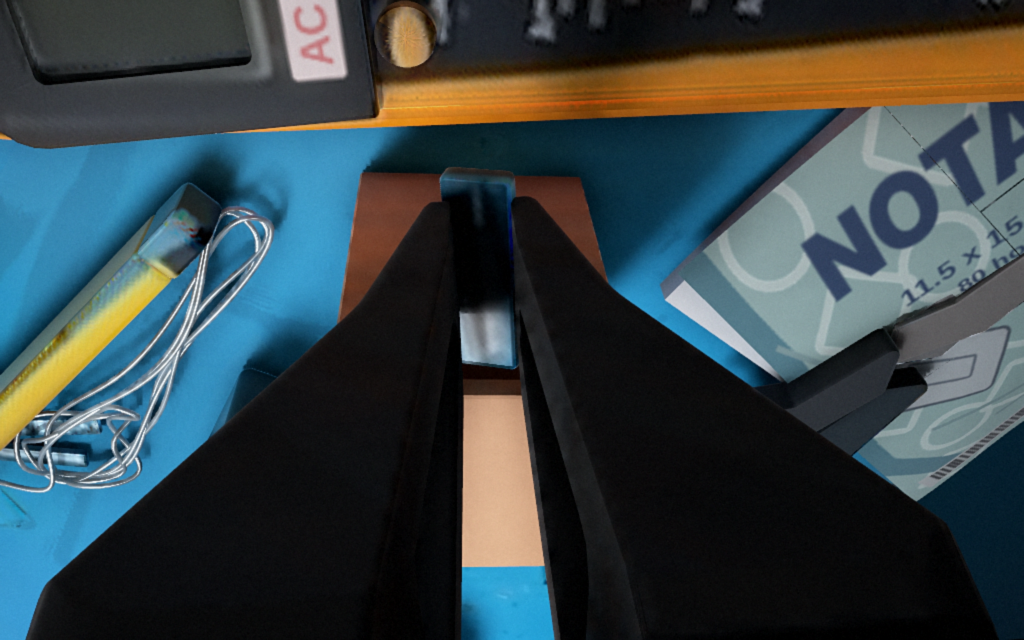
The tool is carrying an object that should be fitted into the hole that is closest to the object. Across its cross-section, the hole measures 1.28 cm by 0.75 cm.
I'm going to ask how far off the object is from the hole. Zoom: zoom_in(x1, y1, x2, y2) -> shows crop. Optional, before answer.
zoom_in(290, 140, 660, 510)
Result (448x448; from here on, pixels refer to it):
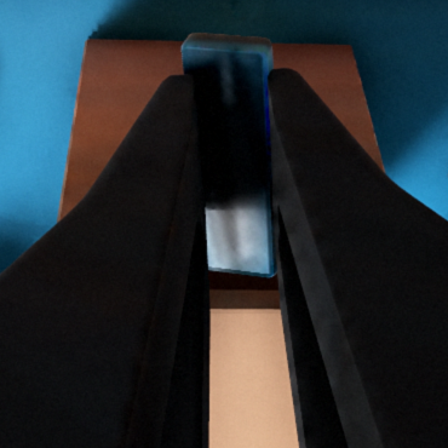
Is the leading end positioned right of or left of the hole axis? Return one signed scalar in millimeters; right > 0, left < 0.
0
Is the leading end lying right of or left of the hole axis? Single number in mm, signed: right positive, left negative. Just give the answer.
0
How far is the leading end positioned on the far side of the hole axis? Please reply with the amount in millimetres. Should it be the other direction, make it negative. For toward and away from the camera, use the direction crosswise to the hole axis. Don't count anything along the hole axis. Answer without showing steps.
-3
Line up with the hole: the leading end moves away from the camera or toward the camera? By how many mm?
Away, 3 mm
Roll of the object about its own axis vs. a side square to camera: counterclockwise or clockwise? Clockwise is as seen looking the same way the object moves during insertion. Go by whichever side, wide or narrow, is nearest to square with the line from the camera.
Clockwise
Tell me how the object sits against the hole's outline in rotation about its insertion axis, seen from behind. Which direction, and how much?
Clockwise, 18.4 degrees
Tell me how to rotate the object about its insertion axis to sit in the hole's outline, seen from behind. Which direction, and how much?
Counterclockwise, 18.4 degrees
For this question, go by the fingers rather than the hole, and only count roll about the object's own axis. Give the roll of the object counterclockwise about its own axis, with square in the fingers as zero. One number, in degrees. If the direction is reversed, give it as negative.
-18.0
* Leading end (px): [241, 267]
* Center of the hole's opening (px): [243, 270]
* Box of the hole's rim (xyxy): [190, 251, 297, 290]
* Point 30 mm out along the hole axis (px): [256, 45]
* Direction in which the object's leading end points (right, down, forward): [0.04, 0.82, 0.57]
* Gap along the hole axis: 3 mm
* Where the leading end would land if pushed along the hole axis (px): [240, 286]
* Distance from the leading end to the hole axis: 3 mm
